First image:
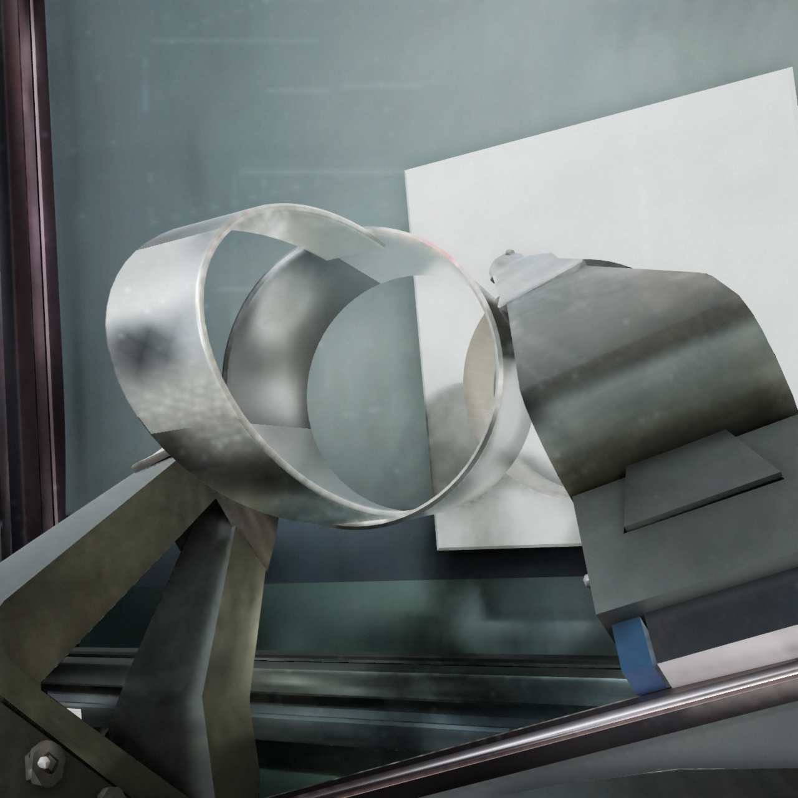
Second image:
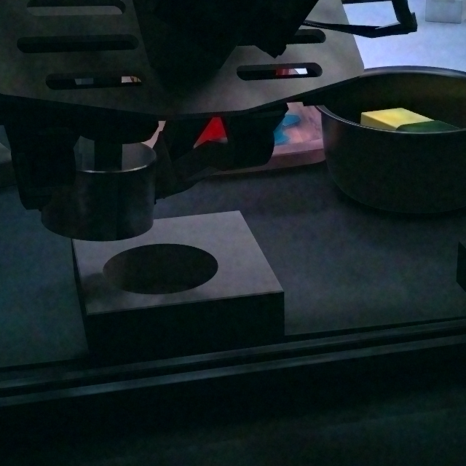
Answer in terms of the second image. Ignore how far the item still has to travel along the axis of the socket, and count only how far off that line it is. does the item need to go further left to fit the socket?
no
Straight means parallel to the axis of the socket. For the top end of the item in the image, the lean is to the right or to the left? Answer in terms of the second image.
right
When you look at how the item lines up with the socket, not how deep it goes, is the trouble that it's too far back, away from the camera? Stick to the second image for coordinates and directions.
No
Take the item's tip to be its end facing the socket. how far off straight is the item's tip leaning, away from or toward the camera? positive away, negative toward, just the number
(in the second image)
-2°
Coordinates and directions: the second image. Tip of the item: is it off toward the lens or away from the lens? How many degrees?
Toward the lens, 2°
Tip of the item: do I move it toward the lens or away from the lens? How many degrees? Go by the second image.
Away from the lens, 2°
